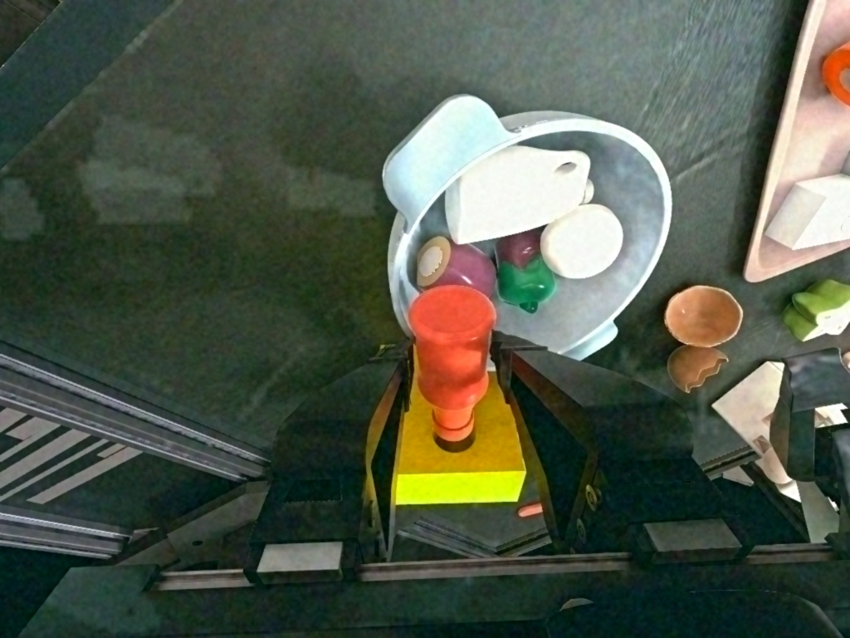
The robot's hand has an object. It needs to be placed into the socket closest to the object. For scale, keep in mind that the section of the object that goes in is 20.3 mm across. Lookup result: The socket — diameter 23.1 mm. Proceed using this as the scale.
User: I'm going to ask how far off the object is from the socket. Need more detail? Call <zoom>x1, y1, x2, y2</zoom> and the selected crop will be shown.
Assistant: <zoom>360, 250, 580, 470</zoom>
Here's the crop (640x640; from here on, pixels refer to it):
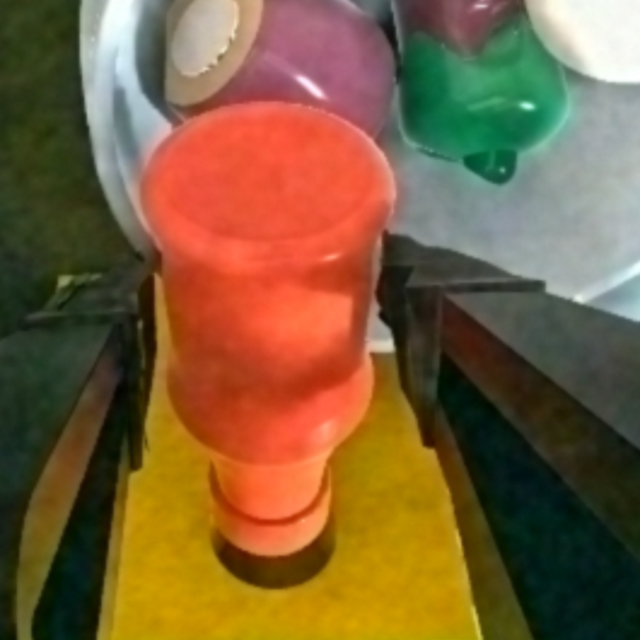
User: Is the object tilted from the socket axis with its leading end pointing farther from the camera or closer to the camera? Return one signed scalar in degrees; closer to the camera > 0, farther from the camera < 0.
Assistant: 1
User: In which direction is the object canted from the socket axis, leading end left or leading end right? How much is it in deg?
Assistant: 0°
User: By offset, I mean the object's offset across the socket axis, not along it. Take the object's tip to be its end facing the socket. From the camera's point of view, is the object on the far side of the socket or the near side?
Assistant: The near side
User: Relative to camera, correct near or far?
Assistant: Far
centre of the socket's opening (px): (272, 528)
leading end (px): (269, 505)
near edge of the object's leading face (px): (269, 559)
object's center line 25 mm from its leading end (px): (268, 416)
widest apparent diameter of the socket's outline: 128 px
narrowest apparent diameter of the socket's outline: 116 px
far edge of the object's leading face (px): (269, 455)
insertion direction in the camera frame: [0.06, 0.74, 0.67]
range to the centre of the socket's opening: 19.4 cm
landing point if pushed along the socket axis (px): (269, 537)
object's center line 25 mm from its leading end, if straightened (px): (269, 419)
